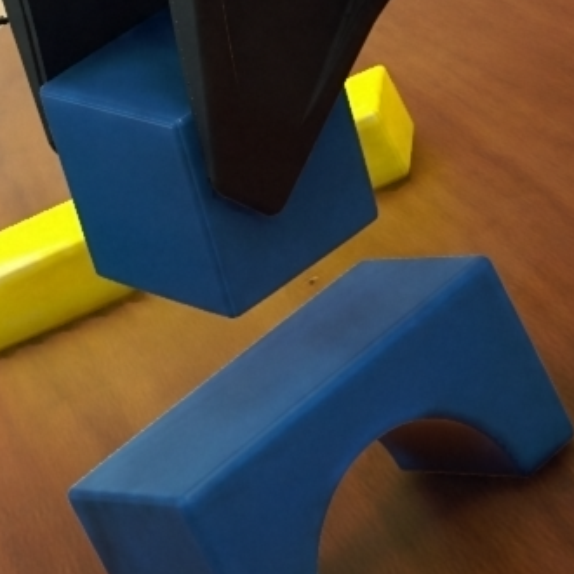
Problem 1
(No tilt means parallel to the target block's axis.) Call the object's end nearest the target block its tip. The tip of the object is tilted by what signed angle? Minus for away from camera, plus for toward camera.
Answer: -12°
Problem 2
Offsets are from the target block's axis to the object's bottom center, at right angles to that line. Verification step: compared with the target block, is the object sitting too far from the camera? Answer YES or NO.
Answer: YES
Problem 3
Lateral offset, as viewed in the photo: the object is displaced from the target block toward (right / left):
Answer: Right
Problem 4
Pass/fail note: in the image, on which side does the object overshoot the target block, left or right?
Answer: Right
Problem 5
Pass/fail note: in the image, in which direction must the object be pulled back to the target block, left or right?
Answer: Left
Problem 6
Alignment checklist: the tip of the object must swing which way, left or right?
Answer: right
